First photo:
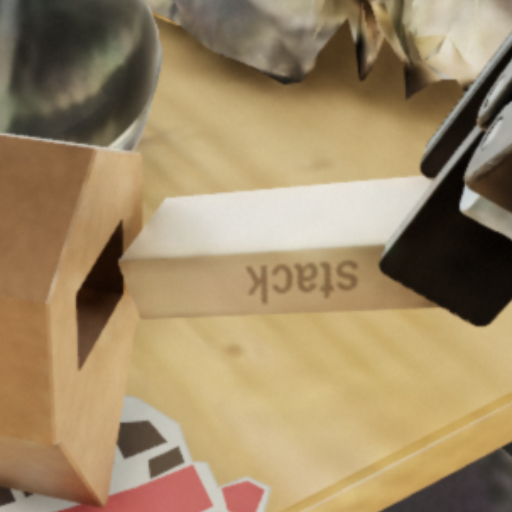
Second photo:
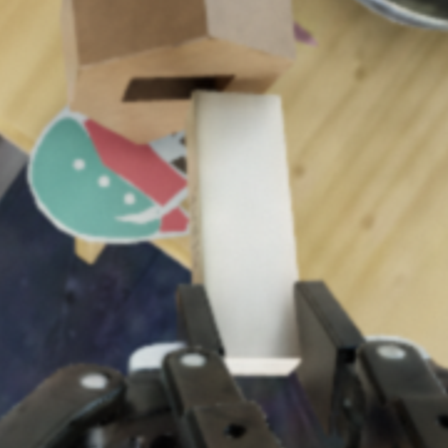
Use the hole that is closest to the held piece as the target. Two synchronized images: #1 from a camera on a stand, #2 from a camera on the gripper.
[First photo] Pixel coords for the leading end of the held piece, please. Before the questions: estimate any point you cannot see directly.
[152, 258]
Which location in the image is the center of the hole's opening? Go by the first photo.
[100, 293]
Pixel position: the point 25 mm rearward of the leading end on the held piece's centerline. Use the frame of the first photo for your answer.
[263, 250]
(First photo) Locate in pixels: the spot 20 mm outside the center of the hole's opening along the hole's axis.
[199, 310]
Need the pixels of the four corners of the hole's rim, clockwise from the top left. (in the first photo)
[122, 217], [123, 293], [78, 373], [75, 294]
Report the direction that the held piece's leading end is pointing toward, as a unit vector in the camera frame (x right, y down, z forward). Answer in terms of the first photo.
[-0.82, 0.03, 0.57]
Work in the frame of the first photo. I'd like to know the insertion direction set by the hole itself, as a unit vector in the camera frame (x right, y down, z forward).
[-0.94, -0.17, 0.30]
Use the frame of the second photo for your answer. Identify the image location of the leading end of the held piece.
[231, 108]
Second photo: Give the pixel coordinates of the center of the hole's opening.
[176, 89]
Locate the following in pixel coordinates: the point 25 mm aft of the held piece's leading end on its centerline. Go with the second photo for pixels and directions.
[236, 187]
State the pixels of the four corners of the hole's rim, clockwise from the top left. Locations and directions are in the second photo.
[130, 78], [236, 74], [217, 98], [120, 102]
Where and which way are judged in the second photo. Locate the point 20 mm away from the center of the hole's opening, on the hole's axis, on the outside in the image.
[183, 162]
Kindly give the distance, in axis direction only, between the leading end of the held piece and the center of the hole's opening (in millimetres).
6.0
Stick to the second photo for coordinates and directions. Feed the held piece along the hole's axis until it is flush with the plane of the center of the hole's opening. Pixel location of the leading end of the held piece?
[229, 87]
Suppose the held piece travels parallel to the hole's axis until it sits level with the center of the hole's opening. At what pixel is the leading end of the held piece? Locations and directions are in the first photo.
[124, 253]
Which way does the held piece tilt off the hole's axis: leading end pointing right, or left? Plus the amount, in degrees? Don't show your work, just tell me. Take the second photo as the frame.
2° right
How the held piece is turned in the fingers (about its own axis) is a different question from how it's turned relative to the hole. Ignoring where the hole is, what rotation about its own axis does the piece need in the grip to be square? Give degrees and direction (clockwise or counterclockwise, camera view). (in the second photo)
6° counterclockwise
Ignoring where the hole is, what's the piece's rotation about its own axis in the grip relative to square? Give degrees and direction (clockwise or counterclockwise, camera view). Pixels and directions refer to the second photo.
6° clockwise
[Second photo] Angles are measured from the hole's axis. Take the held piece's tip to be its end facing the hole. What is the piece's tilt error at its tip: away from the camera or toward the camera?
The tip is off by 20° away from the camera.
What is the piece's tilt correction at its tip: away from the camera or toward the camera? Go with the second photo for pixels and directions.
The tip needs 20° toward the camera.
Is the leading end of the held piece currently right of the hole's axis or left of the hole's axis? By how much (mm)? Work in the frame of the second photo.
14.4 mm right
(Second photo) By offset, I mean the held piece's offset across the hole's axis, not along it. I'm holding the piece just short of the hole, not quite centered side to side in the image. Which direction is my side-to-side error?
Rightward.
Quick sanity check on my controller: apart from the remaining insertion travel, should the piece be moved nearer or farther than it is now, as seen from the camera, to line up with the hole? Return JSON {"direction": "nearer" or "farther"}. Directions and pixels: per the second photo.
{"direction": "nearer"}
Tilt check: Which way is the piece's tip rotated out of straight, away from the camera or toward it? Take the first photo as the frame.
The tip is rotated 17° away from the camera.
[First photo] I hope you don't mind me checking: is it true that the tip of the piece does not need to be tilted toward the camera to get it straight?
No
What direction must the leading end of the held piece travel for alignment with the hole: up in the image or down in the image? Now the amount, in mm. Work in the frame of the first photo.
8.7 mm down
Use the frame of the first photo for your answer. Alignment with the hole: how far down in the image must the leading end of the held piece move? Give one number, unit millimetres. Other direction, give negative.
+8.7
